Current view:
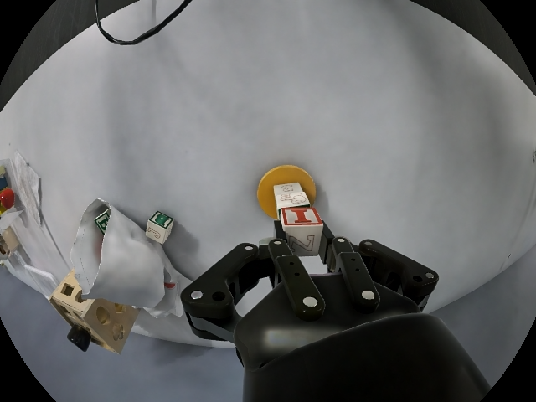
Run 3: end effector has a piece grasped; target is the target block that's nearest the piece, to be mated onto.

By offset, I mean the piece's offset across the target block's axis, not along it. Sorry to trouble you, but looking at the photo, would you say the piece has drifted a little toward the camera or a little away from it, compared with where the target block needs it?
toward
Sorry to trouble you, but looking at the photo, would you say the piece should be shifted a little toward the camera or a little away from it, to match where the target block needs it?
away
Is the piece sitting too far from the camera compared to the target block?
No
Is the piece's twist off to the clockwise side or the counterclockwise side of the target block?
clockwise
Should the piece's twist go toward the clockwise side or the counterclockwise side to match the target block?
counterclockwise
